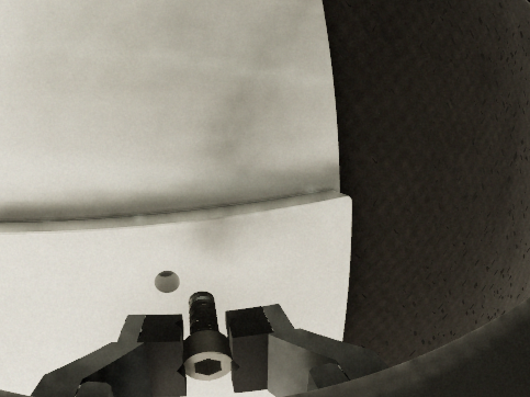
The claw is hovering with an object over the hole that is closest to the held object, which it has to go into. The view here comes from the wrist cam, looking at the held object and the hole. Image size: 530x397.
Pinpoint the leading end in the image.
[201, 299]

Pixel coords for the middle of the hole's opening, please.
[167, 282]

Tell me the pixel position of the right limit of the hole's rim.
[179, 279]

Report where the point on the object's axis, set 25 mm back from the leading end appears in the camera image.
[207, 358]

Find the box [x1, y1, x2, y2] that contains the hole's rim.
[154, 270, 179, 292]

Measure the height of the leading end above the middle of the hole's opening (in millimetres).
16.2 mm

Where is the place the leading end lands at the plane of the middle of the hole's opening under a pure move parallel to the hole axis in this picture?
[194, 278]

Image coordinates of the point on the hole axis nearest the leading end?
[170, 303]

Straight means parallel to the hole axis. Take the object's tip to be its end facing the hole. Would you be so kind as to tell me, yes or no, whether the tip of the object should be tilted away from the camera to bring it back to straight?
Yes

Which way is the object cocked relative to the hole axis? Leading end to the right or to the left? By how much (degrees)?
Right, 7°
